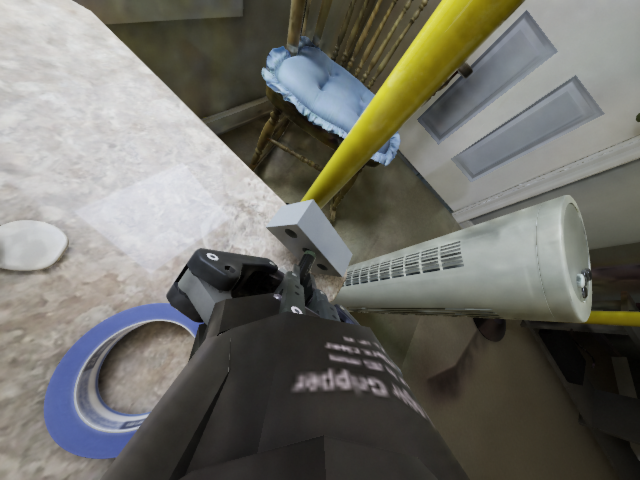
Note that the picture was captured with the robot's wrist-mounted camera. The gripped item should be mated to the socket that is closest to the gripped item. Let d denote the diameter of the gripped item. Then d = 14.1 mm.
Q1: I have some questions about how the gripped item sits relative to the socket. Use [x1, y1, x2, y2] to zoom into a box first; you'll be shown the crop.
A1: [260, 200, 360, 300]
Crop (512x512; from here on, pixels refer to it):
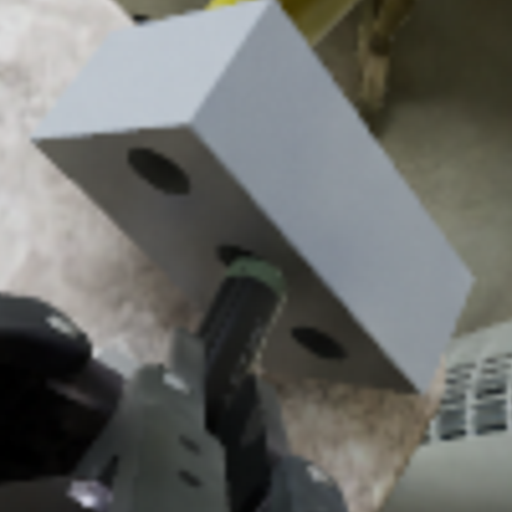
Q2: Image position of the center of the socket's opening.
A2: (245, 264)
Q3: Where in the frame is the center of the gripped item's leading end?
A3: (260, 276)
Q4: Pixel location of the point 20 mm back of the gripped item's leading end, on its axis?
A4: (226, 344)
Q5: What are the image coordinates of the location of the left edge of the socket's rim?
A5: (216, 248)
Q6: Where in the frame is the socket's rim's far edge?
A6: (239, 276)
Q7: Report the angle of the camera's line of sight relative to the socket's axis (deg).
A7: 67
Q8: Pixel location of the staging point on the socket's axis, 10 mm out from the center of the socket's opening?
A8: (225, 300)
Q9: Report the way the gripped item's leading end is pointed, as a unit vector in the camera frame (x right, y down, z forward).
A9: [0.32, -0.65, 0.69]
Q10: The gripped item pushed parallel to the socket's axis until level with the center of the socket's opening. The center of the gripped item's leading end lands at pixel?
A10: (267, 263)
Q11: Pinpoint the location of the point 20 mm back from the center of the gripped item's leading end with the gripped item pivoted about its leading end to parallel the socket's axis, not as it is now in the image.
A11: (217, 352)
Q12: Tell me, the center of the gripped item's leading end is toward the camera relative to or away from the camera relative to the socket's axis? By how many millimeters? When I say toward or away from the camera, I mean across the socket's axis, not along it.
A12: Unclear from this view: probably between 17.0 mm toward and 4.0 mm toward. A closer look or another angle would help.
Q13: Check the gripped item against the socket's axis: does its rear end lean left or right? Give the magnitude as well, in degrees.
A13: 2 degrees right
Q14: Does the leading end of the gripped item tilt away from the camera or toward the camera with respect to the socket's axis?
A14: Away
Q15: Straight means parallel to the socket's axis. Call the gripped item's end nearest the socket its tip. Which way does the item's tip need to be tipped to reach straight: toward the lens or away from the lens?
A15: Toward the lens, by 15°.
